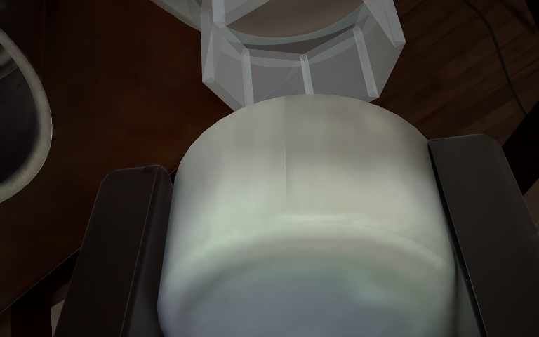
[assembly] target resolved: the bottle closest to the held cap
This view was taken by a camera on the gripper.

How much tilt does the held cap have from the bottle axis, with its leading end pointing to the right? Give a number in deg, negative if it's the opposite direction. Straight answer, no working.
4

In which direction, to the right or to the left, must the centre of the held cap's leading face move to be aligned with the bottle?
Right

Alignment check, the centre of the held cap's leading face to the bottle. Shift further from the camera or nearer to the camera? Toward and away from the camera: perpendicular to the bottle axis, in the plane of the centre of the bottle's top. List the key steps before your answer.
Leading end at (308, 202), bottle at (301, 63)
Gap along the axis ≈ 16.6 mm
Pushed straight on, it lands at (292, 93)
Its miss has a component of 29.0 px further from the camera
Scale that way ≈ 5.72 px/mm
Offset = 29.0 / 5.72 = 5.1 mm
=> Nearer

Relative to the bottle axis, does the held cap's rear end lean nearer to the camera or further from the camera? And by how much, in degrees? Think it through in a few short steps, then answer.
If it were straight, the held cap would be seen about 57° from end-on
It's seen about 45° from end-on
Its rear end leans 57 - 45 = 12° nearer to the camera, so its leading end points further from the camera
=> 12° nearer

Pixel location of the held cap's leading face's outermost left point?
(177, 215)

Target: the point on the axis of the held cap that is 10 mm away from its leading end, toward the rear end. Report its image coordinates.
(311, 273)

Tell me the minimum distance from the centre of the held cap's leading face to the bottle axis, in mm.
5.3
